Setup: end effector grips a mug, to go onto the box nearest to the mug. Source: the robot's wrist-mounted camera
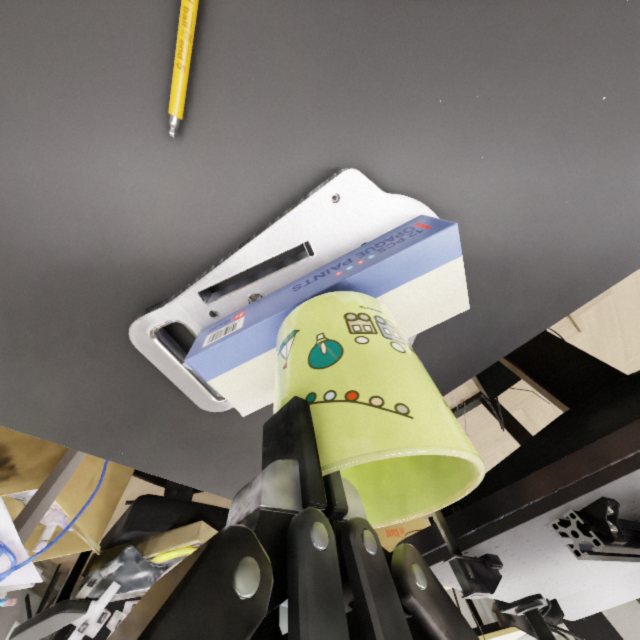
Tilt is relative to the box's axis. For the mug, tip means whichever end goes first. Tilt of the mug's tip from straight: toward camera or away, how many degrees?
Toward, 7°
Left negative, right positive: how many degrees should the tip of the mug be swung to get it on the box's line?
-5°
